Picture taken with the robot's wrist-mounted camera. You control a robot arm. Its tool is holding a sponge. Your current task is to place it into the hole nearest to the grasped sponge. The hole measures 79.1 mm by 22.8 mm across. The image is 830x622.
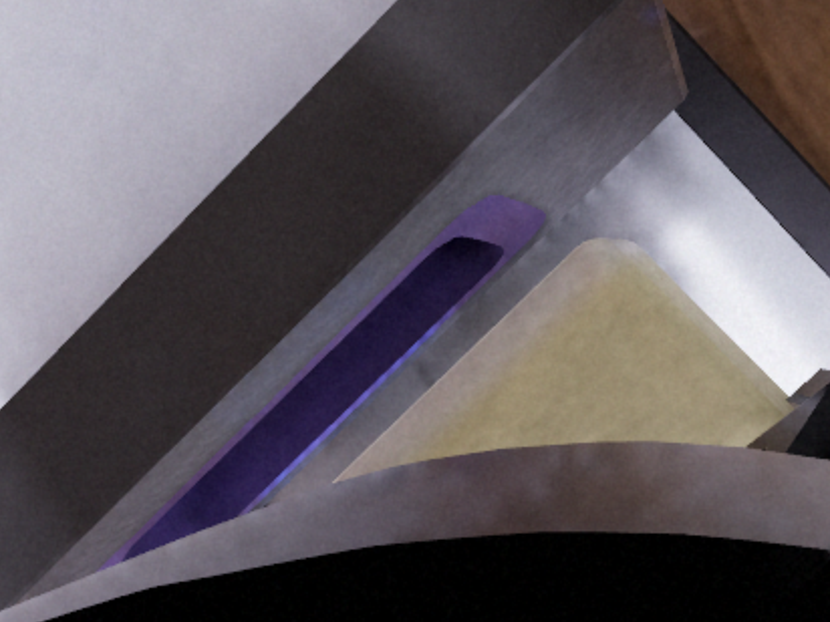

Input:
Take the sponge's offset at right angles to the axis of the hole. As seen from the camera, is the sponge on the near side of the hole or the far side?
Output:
near
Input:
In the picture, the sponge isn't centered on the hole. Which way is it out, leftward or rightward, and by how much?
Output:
Rightward, 17.2 mm
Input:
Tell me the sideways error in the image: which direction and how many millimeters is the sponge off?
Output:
Right, 17.2 mm
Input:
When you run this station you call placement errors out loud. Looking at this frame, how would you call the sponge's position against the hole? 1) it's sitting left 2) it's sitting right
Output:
2
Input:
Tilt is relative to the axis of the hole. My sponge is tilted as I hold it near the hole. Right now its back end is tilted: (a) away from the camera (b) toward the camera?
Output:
a
